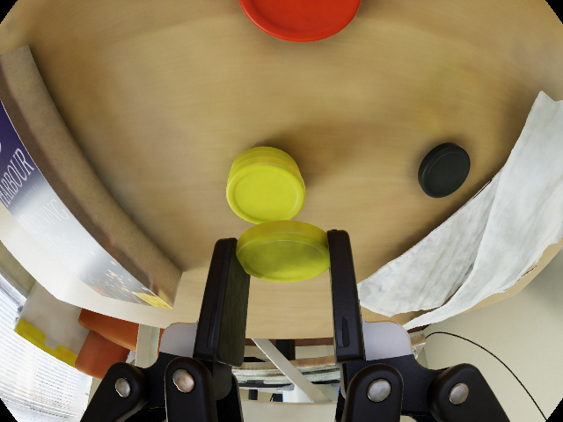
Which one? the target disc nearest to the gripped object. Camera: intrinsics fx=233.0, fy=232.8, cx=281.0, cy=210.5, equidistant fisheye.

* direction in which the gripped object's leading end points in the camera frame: [0.01, -0.75, 0.66]
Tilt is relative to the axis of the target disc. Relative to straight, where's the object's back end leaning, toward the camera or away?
It's leaning away from the camera.
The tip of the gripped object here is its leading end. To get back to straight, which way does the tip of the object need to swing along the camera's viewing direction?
Away from the camera
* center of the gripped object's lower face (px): (284, 248)
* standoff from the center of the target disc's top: 23 mm
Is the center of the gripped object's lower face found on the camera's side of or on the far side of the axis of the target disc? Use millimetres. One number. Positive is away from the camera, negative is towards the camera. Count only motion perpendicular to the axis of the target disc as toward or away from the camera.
2
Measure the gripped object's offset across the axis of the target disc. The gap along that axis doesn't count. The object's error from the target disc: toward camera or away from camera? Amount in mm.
Away from camera, 2 mm.
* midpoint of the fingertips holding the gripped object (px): (285, 250)
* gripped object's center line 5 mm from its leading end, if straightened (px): (284, 260)
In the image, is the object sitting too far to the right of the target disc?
Yes
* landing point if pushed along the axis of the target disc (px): (284, 203)
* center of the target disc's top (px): (265, 198)
